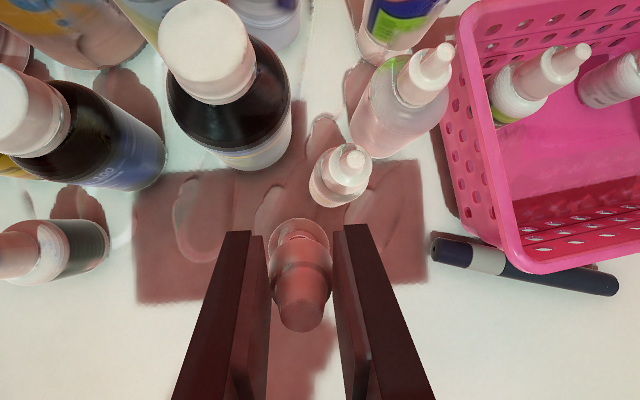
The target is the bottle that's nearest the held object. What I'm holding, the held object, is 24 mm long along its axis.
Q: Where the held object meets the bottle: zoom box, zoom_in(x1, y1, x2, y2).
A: zoom_in(230, 200, 370, 340)
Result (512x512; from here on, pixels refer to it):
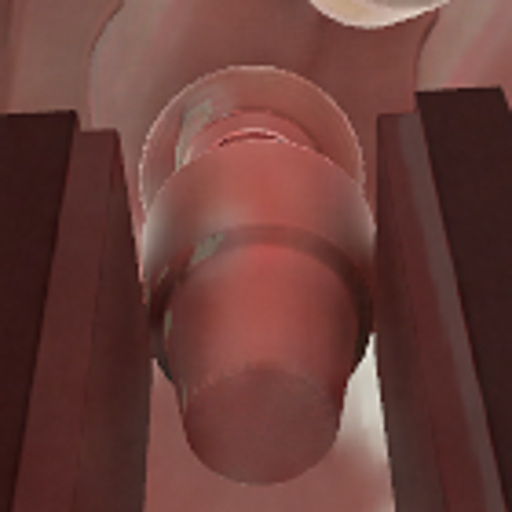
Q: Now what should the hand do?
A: Tilt the held object's rear end 21° up in the image, pivoting on its leading end. Then guide it straight on.
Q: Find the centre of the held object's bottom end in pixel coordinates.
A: (259, 242)
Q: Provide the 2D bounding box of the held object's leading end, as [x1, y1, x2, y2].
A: [142, 136, 374, 342]
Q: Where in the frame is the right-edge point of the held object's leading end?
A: (375, 241)
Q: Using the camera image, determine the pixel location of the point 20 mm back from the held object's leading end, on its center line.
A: (261, 390)
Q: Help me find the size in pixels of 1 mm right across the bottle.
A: 8.7
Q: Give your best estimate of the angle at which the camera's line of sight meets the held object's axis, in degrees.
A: 30°
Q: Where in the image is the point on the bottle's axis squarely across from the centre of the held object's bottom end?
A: (255, 238)
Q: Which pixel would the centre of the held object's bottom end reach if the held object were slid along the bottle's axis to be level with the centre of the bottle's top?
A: (256, 197)
